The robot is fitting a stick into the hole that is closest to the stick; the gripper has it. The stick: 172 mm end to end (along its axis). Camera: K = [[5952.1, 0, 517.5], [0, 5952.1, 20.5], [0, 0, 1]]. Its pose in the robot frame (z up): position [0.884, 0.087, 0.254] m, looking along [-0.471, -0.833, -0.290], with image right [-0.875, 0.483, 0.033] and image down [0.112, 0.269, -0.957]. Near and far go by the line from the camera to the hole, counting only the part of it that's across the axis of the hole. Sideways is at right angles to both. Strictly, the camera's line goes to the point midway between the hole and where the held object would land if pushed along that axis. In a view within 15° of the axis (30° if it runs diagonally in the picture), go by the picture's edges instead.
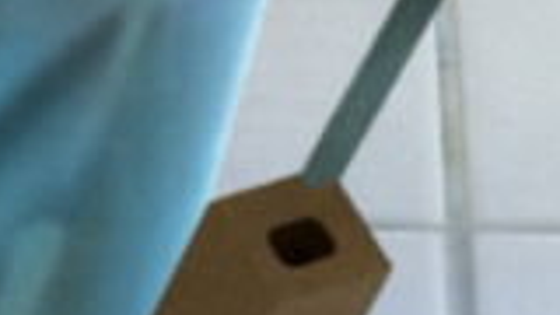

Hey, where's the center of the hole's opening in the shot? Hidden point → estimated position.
(301, 242)
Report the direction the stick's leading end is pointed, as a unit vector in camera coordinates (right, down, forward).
[-0.34, 0.58, 0.74]
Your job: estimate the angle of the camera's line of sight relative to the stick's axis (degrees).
40 degrees
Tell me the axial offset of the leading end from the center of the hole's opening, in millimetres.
9.4 mm
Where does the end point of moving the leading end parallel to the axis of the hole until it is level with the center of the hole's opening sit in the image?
(293, 227)
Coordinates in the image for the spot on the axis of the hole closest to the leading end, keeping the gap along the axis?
(329, 189)
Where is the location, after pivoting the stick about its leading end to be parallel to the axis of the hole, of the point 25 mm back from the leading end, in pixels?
(398, 26)
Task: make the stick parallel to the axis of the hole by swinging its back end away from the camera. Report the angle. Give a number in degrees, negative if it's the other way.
0
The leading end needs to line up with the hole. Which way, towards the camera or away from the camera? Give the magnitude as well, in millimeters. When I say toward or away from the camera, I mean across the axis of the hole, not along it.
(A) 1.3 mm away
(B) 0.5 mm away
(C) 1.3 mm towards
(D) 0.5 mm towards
C
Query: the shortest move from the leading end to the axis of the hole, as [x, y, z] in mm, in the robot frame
[-0.2, 1.5, -1.2]
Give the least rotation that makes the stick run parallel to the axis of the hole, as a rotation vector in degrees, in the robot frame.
[1, 1, 0]
